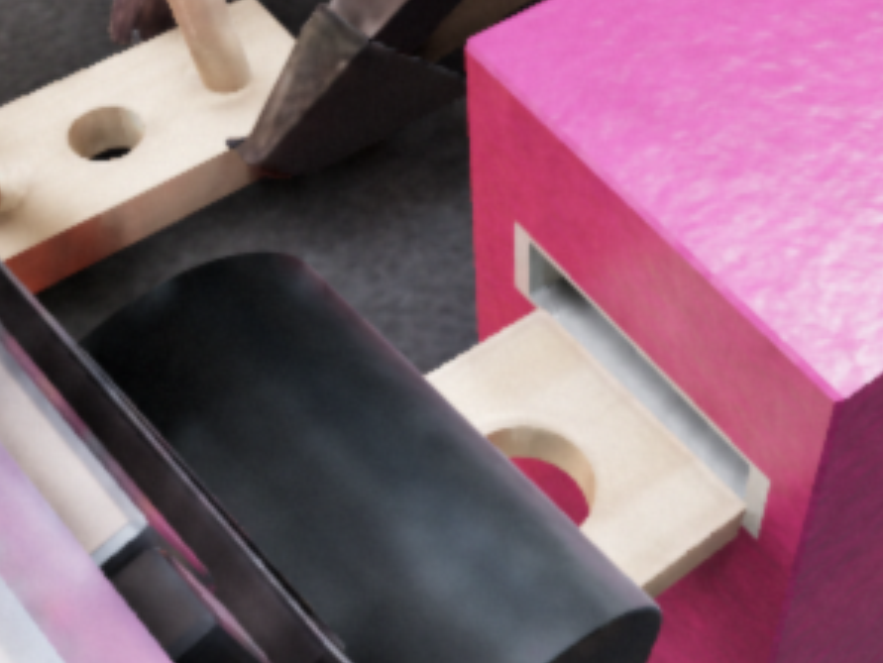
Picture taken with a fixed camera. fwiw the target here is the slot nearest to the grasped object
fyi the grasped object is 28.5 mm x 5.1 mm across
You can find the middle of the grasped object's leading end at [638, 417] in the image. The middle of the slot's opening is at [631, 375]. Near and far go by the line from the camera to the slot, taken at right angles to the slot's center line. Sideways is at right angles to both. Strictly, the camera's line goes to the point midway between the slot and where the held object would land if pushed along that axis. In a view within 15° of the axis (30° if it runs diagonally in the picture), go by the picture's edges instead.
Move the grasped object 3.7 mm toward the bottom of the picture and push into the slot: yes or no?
No. That move goes the wrong way. Tilt the grasped object's rear end 5.5 degrees away from the viewer, pivoting on its leading end. Shift the grasped object 3.7 mm toward the top of the picture. Then push it straight in.

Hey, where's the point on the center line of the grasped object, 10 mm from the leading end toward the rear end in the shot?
[557, 471]

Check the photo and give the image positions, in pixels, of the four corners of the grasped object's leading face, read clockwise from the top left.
[544, 304], [748, 506], [738, 535], [539, 337]

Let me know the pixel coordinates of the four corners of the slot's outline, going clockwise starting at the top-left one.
[529, 240], [750, 466], [740, 518], [529, 296]

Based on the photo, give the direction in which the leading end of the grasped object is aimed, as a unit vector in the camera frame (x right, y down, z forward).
[0.73, -0.43, 0.53]

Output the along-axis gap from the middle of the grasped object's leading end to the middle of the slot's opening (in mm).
1.9

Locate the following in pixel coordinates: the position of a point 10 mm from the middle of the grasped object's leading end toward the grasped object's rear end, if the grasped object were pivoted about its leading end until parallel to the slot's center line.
[554, 473]

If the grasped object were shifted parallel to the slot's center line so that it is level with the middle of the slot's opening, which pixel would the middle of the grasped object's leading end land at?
[654, 406]
